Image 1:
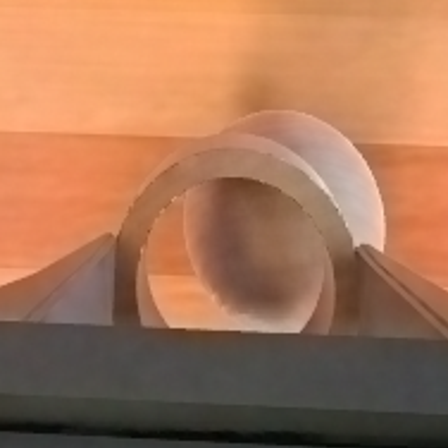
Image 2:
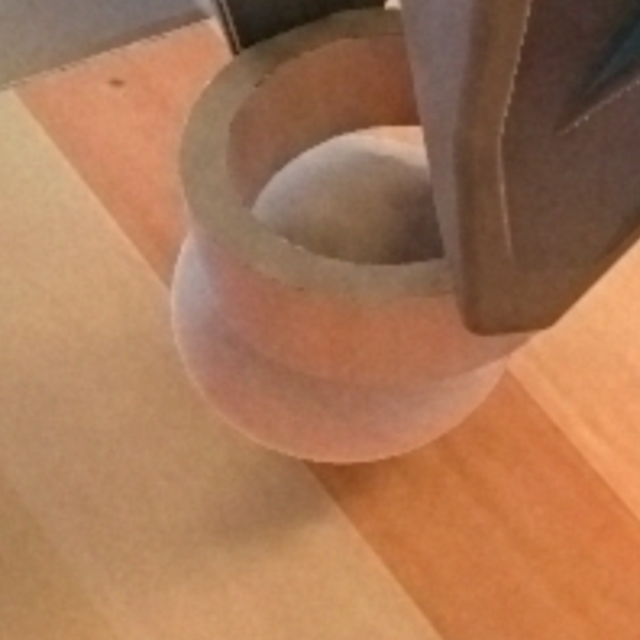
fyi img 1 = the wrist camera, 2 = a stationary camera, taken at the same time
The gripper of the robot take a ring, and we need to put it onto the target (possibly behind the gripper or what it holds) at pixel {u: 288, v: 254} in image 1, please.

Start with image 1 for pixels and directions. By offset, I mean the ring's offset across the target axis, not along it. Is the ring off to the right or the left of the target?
It's off to the left.
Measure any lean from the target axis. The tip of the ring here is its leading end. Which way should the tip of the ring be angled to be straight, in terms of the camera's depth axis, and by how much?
Toward the camera, 4°
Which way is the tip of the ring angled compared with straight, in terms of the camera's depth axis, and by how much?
Away from the camera, 4°
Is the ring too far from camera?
No
